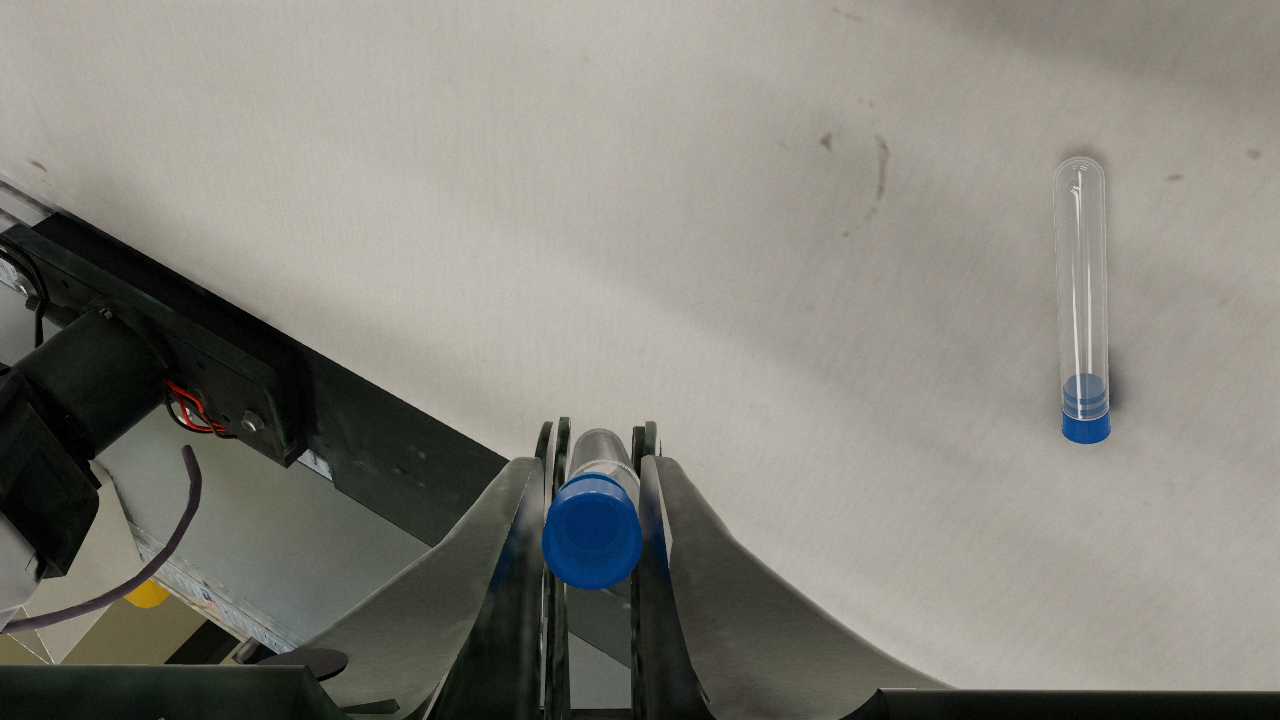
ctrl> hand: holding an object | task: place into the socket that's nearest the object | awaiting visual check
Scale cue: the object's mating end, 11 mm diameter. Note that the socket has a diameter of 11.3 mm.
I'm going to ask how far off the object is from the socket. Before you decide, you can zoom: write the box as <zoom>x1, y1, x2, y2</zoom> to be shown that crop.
<zoom>530, 420, 730, 620</zoom>
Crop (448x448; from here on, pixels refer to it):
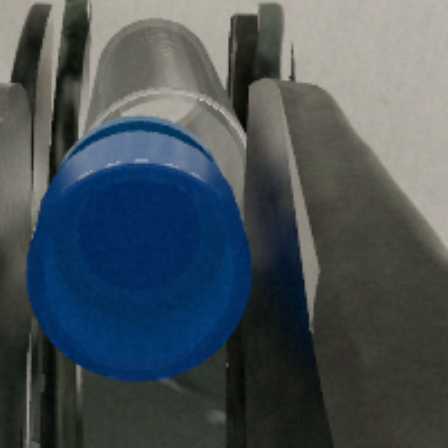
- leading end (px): (138, 193)
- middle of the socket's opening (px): (165, 178)
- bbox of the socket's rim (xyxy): [80, 93, 250, 263]
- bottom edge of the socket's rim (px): (165, 264)
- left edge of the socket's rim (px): (79, 178)
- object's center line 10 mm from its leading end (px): (139, 239)
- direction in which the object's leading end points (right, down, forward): [-0.05, -0.13, 0.99]
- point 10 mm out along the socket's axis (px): (168, 200)
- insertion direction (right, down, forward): [-0.05, 0.00, 1.00]
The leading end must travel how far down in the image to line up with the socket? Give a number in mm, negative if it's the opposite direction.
-0.3
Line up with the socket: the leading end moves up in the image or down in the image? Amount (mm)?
0.3 mm up
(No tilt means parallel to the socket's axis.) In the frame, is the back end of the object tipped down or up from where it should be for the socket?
down
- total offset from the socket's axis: 1.8 mm
